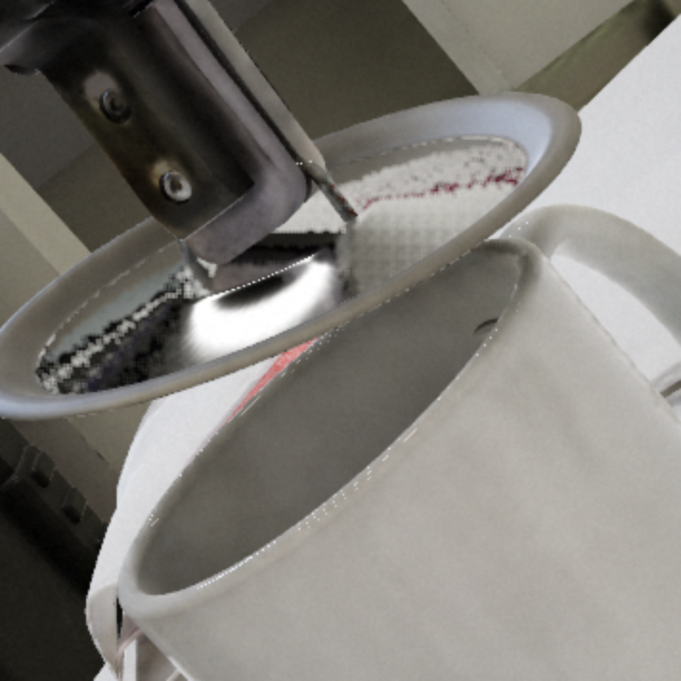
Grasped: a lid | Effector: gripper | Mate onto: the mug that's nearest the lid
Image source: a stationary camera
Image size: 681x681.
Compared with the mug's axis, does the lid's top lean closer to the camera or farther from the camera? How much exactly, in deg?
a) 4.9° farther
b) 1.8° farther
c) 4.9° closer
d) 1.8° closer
c
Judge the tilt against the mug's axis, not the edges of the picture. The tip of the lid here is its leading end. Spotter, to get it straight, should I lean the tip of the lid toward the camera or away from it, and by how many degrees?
Toward the camera, 4.9°
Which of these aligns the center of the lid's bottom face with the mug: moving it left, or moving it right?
Left
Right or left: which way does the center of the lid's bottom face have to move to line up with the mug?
Left
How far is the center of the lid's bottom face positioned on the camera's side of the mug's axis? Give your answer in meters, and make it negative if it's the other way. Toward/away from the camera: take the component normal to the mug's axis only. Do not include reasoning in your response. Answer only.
-0.0082
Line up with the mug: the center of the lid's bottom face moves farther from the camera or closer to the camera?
Closer
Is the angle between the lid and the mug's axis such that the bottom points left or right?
Left
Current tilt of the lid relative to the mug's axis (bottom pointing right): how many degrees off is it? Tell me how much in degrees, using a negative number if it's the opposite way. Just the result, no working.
-15.4
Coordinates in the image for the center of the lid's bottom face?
(280, 263)
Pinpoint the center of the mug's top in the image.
(319, 414)
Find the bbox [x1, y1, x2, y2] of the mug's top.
[113, 232, 533, 609]
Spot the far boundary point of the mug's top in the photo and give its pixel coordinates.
(280, 365)
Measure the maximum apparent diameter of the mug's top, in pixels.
546 px
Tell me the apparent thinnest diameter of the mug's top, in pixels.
139 px
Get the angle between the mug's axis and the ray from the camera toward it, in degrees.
75.6°
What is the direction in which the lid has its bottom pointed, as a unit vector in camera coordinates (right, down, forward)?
[0.40, 0.86, 0.33]
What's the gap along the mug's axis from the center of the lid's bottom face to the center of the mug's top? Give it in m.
0.0195 m
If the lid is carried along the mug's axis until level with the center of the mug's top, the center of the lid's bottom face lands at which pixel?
(362, 358)
